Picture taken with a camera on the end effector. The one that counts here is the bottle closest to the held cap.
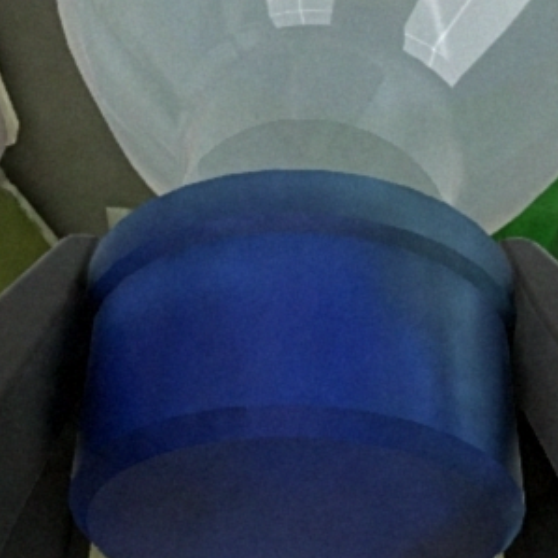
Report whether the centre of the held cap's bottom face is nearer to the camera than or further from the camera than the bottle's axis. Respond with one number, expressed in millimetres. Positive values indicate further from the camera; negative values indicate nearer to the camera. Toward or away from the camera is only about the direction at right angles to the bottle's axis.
-3.5
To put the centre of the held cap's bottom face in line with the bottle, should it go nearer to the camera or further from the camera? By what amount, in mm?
Further, 3.5 mm
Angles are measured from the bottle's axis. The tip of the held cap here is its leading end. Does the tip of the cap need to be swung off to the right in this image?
Yes.
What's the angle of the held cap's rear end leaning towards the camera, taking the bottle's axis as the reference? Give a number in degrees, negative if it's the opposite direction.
-17
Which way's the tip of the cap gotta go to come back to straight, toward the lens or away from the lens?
Away
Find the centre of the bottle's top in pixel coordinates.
(312, 236)
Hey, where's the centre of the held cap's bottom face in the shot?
(299, 301)
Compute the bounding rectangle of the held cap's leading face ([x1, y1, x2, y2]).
[88, 169, 513, 405]
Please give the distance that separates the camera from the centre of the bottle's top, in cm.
12.4 cm
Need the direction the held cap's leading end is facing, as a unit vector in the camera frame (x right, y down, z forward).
[0.03, -0.73, 0.68]
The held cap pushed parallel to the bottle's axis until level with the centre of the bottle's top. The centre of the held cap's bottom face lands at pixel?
(313, 206)
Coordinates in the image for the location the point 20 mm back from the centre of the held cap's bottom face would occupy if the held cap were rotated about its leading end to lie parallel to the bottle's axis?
(271, 485)
